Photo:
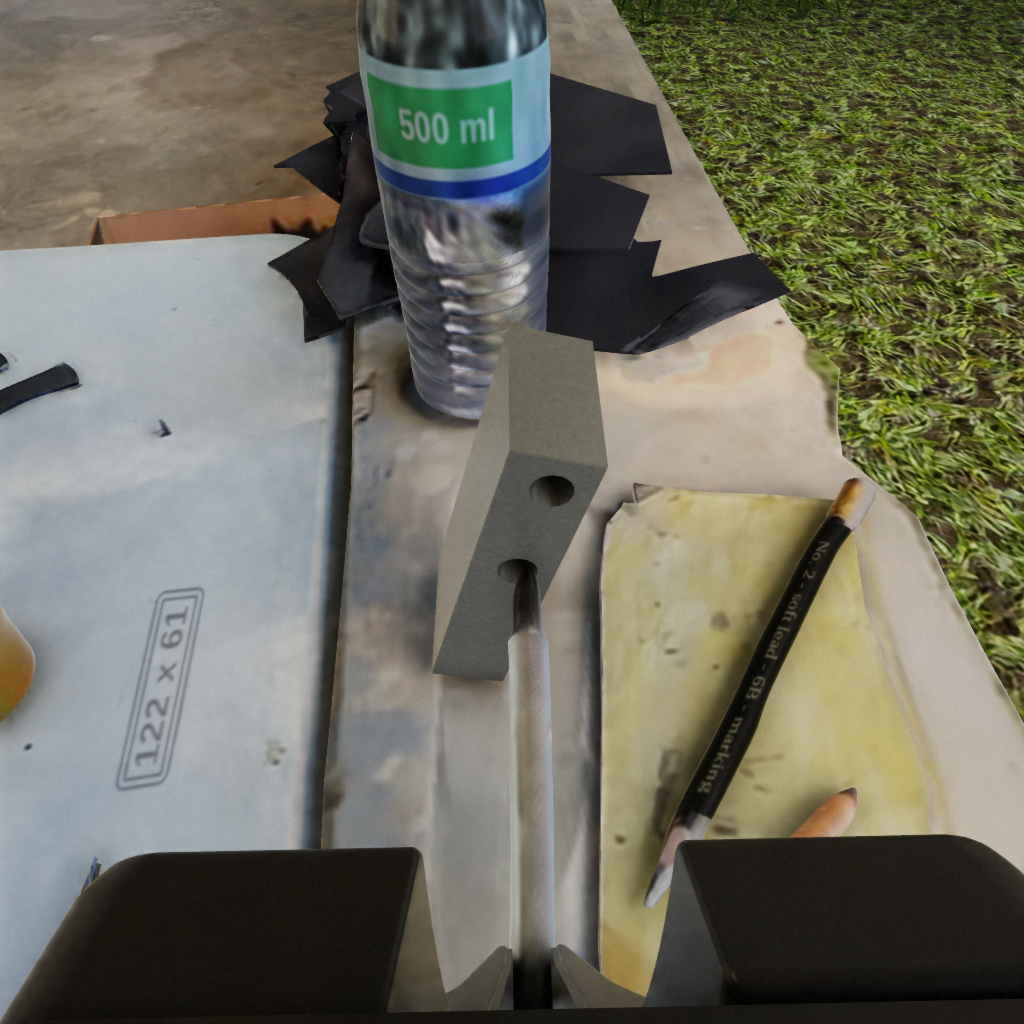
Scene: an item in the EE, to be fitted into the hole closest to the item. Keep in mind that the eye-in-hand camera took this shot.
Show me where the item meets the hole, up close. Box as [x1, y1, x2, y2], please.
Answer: [410, 530, 590, 710]
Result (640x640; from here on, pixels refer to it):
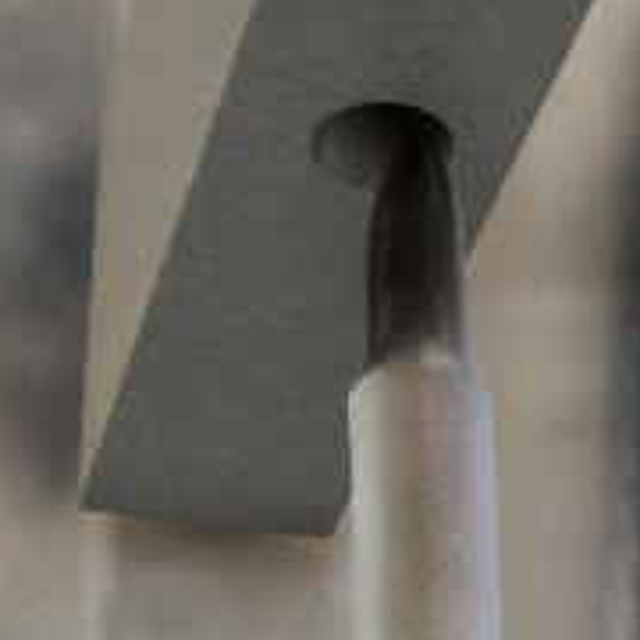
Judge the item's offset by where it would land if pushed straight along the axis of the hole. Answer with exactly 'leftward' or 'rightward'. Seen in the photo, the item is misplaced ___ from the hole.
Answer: rightward
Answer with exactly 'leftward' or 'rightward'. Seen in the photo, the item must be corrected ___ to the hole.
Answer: leftward
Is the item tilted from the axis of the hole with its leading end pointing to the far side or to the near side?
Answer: far side
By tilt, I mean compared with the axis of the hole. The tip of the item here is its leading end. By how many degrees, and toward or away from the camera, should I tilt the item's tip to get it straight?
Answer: 4 degrees, toward the camera.
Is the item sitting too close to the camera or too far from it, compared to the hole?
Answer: Too close
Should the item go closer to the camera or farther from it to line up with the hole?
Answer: Farther
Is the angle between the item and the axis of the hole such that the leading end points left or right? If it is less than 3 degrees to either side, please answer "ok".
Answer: ok
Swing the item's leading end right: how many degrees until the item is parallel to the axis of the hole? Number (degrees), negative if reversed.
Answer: -1
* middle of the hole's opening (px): (380, 147)
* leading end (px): (419, 148)
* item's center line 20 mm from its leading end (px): (419, 366)
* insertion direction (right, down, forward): [-0.01, -0.76, 0.66]
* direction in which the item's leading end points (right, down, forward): [0.01, -0.71, 0.70]
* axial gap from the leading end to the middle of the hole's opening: 1.7 mm
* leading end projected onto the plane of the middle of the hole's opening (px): (418, 129)
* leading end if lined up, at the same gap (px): (380, 165)
